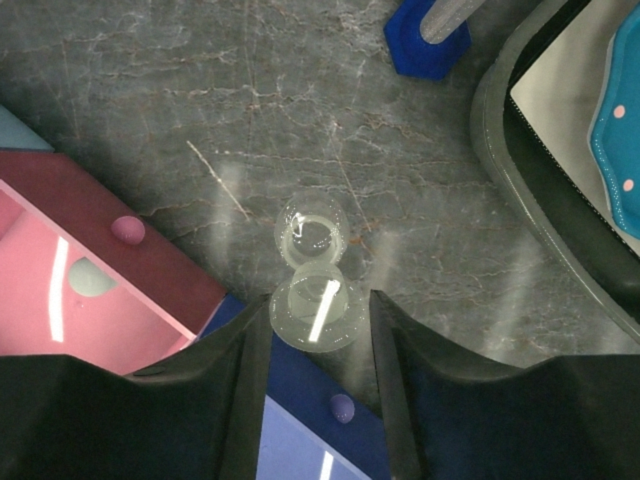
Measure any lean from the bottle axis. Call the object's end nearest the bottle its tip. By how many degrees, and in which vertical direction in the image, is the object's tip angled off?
15° up
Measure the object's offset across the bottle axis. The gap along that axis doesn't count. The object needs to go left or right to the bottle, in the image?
Left
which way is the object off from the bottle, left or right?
right
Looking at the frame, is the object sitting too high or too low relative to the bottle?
Too low
